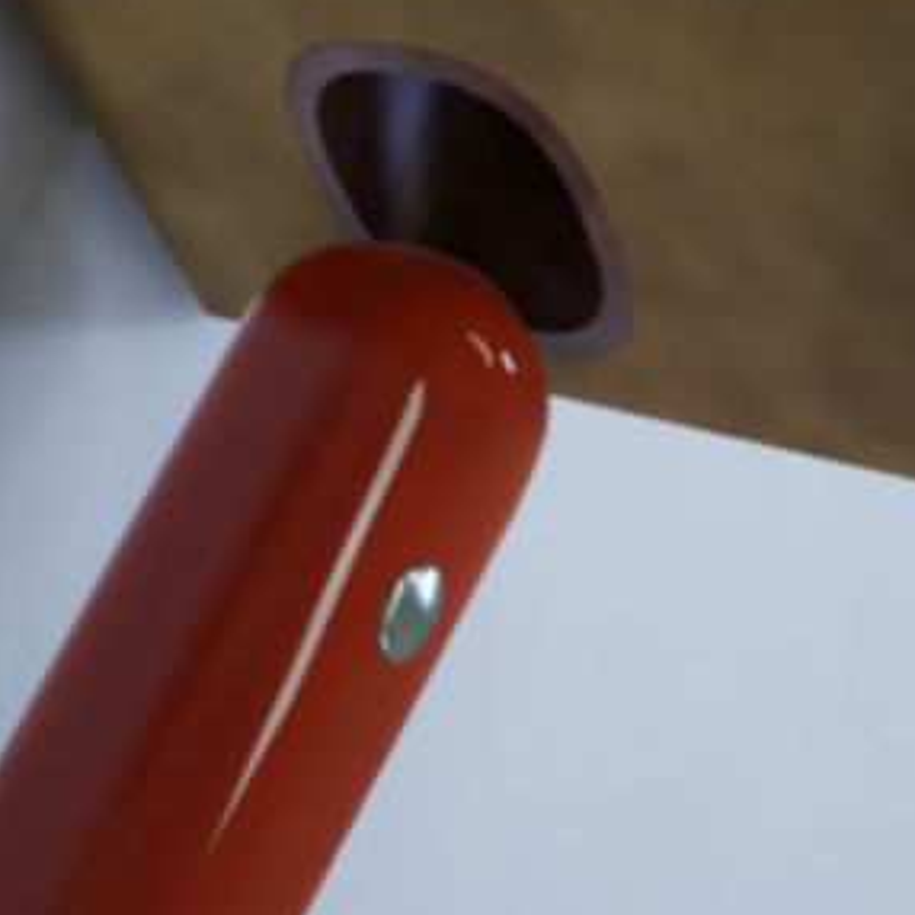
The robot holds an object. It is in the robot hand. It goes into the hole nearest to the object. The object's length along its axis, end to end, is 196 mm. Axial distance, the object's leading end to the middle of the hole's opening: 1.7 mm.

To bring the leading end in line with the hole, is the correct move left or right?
Left
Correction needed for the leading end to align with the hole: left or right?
Left
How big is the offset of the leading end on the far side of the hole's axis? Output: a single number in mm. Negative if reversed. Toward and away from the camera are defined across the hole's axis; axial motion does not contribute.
+2.7
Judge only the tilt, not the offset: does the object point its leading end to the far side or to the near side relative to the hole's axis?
Near side
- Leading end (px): (459, 274)
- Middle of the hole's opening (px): (459, 208)
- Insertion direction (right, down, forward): [0.47, -0.74, 0.48]
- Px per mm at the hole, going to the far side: 10.5
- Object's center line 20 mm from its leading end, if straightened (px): (267, 607)
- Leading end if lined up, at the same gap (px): (444, 233)
